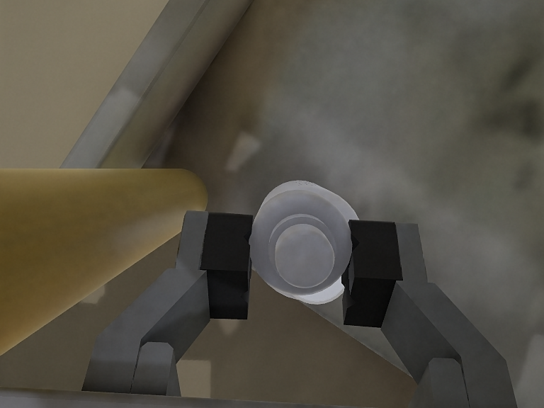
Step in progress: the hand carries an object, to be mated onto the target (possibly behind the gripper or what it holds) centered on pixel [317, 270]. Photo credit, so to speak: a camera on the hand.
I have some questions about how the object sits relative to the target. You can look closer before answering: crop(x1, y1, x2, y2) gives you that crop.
crop(210, 110, 420, 320)
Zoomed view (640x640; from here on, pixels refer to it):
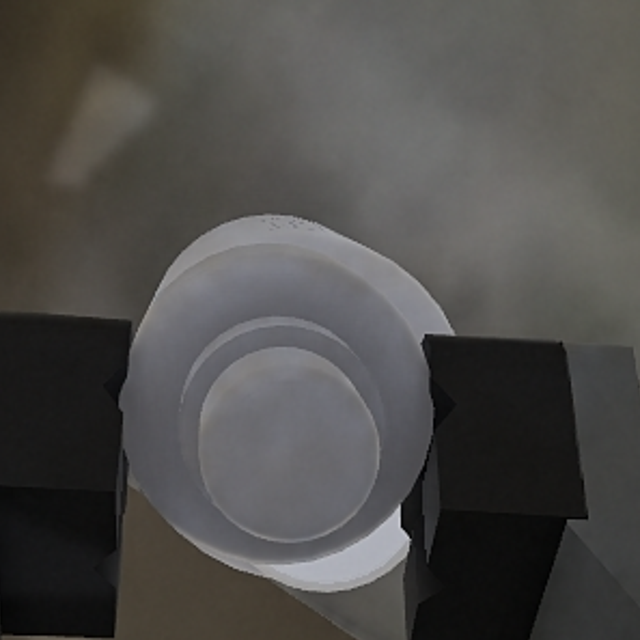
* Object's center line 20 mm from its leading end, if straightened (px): (279, 420)
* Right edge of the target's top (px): (431, 488)
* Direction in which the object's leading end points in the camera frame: [0.01, -0.07, 1.00]

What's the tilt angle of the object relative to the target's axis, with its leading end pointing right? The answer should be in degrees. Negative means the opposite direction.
0

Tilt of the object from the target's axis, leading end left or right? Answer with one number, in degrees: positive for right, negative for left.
0
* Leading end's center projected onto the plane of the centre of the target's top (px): (267, 380)
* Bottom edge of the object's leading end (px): (268, 525)

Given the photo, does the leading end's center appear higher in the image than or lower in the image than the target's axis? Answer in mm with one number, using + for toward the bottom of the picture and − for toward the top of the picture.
-8

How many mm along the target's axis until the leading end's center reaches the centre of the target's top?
Unclear when looking along the axis: about 0 to 11 mm. A look from the side would help.
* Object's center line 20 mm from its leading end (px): (280, 421)
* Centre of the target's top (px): (326, 488)
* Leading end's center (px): (268, 384)
